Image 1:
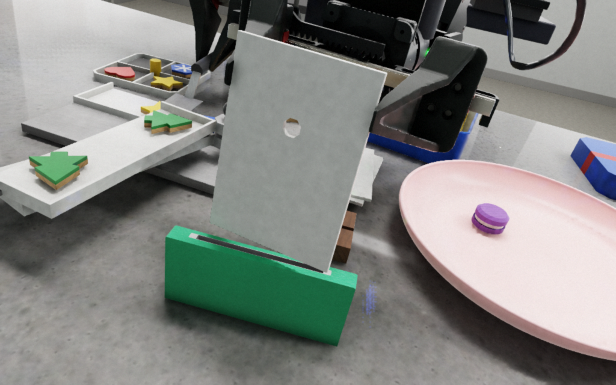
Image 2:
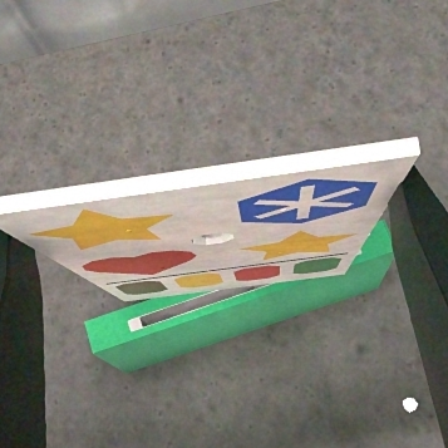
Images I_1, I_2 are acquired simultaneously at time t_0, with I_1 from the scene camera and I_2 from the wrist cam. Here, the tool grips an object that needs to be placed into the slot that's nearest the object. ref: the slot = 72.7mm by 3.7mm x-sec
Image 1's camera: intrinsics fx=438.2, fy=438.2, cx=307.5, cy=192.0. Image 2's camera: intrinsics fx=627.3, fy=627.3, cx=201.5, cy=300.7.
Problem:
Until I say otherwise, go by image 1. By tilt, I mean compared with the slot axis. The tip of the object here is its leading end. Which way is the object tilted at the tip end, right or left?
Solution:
Left
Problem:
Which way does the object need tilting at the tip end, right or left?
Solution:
Right
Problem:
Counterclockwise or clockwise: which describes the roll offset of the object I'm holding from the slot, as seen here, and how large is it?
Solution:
Clockwise, 12°.
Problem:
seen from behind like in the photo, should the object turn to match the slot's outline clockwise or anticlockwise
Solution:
anticlockwise
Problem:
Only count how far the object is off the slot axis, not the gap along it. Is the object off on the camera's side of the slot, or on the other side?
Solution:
the camera's side
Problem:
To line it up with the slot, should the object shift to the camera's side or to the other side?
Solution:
the other side
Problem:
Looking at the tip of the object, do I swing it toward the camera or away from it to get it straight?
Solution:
Away
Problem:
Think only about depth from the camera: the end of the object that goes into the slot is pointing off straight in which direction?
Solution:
Toward the camera
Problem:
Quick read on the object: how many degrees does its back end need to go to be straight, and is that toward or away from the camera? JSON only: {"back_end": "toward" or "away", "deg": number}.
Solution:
{"back_end": "toward", "deg": 6}
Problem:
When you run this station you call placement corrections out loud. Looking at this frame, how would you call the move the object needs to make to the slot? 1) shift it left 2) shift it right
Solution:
1
